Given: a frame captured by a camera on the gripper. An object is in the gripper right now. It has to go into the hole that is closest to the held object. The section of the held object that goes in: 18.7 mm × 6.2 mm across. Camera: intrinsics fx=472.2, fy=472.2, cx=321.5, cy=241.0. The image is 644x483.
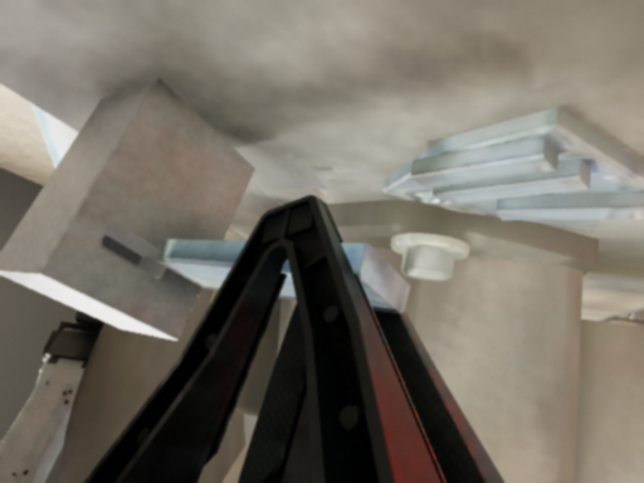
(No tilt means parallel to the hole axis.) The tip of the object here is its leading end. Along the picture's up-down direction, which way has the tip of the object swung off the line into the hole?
Upward

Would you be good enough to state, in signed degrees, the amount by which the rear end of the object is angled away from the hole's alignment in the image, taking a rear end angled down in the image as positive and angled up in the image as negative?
+1.7°

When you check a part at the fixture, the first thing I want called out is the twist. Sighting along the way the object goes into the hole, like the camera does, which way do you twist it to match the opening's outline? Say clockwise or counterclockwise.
clockwise

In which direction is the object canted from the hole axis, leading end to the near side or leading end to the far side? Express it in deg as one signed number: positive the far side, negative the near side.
-0.6

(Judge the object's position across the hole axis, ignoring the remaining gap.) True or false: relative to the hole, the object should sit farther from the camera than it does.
False

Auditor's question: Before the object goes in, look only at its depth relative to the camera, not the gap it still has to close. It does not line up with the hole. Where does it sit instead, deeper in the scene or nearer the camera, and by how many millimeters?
Deeper in the scene, 12.4 mm

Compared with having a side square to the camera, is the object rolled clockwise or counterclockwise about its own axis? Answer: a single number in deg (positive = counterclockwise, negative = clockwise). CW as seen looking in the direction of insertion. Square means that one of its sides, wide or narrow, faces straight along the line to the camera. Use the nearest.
-21.9
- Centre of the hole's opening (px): (137, 251)
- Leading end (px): (186, 265)
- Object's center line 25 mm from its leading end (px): (250, 270)
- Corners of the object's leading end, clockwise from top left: (164, 239), (214, 270), (206, 289), (154, 259)
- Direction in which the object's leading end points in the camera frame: [-0.79, -0.02, 0.62]
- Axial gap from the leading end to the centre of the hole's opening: 3.8 mm
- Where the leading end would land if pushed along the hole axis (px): (178, 264)
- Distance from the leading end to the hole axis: 12.9 mm
